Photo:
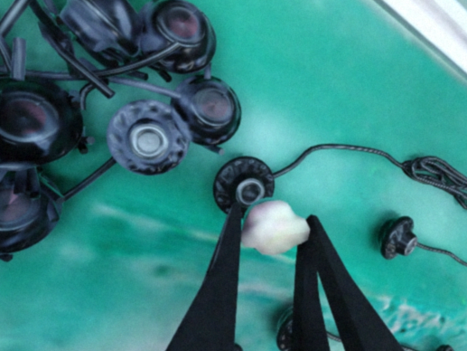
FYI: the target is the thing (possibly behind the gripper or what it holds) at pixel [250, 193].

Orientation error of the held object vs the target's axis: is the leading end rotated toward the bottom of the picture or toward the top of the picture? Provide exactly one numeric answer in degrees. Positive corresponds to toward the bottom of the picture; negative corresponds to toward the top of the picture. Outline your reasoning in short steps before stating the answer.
Leading end at (268, 221)
10 mm back along its center line: (272, 231)
If it were straight, that would be at (276, 229)
The difference has a component of 1.1 px toward the bottom of the picture
At about 2.05 px/mm, that's 1.1 / 2.05 = 0.5 mm
Its tail end leans asin(0.5 / 10) = 3° that way, so its leading end points toward the top of the picture
So: -3
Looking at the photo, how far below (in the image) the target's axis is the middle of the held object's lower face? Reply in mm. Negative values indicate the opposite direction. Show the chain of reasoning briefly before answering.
Leading end at (268, 221), target at (250, 193)
Gap along the axis ≈ 33.6 mm
Pushed straight on, it lands at (248, 199)
Its miss has a component of 5.8 px toward the bottom of the picture
Scale that way ≈ 1.6 px/mm
Offset = 5.8 / 1.6 = 3.6 mm
So: 3.6
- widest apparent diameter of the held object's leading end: 51 px
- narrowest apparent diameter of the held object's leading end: 46 px
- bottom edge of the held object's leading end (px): (268, 244)
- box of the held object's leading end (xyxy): [243, 197, 293, 244]
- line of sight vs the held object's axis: 28°
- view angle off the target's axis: 25°
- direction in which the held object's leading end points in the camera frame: [-0.17, -0.24, 0.96]
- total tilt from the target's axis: 12°
